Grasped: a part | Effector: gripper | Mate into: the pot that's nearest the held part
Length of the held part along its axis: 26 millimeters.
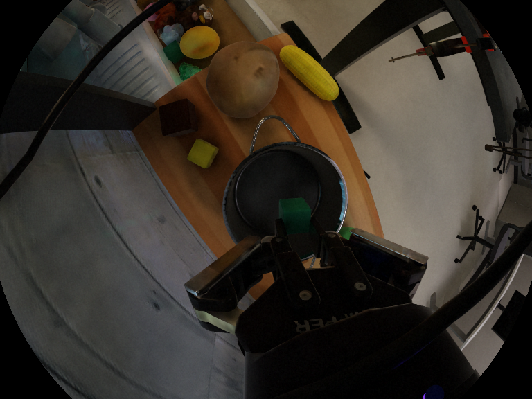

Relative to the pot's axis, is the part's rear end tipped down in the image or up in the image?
down
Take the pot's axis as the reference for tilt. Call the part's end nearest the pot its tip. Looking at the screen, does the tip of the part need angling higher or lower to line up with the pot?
Lower
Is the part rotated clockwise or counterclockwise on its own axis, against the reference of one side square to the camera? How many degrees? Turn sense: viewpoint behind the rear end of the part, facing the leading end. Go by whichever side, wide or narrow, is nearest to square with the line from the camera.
clockwise, 25°
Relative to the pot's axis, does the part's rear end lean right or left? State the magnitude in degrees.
0°
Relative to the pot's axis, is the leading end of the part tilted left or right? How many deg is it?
0°
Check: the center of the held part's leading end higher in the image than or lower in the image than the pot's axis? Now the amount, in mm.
higher, 1 mm
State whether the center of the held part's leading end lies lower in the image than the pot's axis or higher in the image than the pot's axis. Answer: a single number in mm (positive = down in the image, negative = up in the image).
-1
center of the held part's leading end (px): [290, 209]
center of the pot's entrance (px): [289, 209]
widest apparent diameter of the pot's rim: 122 px
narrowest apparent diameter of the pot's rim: 113 px
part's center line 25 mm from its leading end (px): [297, 222]
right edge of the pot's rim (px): [344, 206]
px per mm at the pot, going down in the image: 1.0
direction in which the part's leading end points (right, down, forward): [-0.11, -0.40, 0.91]
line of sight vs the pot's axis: 23°
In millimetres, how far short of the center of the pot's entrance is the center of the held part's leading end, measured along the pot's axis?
Unclear at this size: roughly 0 to 14 mm. A closer look would help.
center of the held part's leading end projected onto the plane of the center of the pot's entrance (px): [290, 208]
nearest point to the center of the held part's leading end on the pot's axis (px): [290, 210]
